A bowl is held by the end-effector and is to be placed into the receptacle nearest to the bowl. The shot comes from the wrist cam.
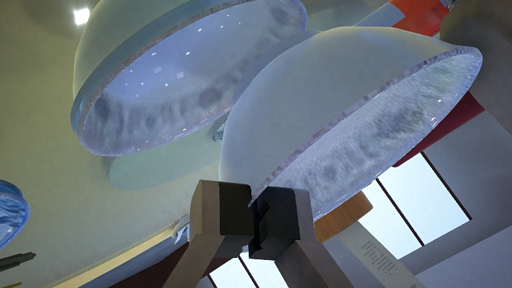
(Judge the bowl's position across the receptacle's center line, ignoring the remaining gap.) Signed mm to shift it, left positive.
31 mm

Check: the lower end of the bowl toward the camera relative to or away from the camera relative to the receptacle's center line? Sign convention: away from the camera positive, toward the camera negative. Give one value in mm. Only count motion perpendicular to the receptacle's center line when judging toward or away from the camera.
-13

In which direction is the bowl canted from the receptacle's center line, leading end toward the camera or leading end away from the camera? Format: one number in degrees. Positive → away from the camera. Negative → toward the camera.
10

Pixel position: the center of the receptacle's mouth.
[202, 86]

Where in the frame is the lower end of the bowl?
[282, 76]

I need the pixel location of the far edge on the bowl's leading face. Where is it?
[292, 98]

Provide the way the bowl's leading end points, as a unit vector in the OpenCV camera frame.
[-0.55, -0.76, 0.36]

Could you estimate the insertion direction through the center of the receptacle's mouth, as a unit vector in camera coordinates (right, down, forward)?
[-0.54, -0.82, 0.19]

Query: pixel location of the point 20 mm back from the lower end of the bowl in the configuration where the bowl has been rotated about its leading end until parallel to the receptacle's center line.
[309, 115]

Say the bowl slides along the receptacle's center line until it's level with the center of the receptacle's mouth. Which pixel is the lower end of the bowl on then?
[255, 37]
